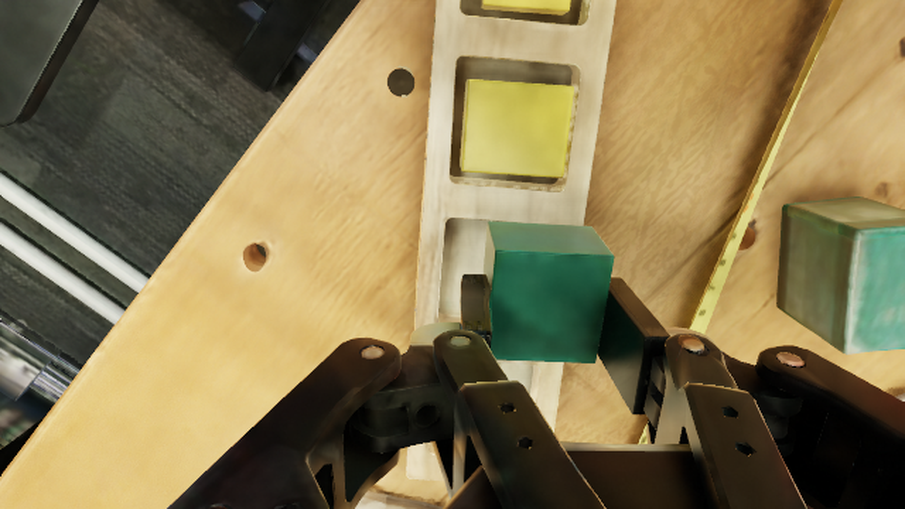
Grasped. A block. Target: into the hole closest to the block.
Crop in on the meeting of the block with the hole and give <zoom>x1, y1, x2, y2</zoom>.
<zoom>310, 60, 670, 420</zoom>
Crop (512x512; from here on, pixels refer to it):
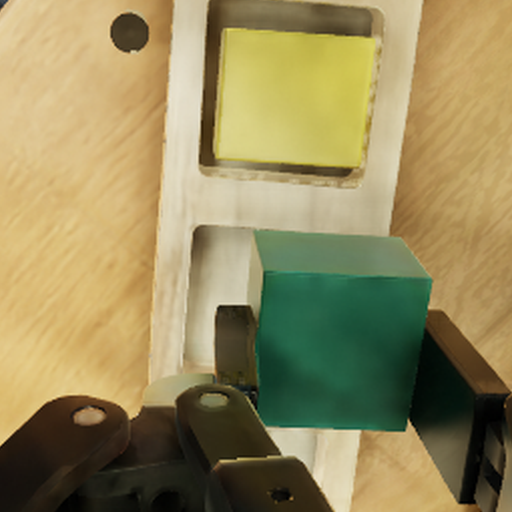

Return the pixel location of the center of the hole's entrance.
(265, 310)

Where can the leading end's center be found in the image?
(318, 305)

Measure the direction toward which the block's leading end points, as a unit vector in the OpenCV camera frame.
[-0.03, -0.38, 0.92]

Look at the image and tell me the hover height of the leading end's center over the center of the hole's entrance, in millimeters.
14 mm

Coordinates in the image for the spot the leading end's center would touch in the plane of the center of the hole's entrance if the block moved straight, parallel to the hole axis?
(310, 286)

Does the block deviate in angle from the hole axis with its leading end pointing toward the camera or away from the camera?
Toward

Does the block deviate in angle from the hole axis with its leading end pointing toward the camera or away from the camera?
Toward

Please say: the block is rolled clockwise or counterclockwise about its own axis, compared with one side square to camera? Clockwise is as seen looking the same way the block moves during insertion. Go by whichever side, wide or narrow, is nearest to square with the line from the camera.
Clockwise

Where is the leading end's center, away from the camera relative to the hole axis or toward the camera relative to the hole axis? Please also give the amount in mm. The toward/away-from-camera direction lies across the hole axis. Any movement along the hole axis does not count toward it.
Toward, 2 mm

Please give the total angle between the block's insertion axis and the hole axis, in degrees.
6.6°
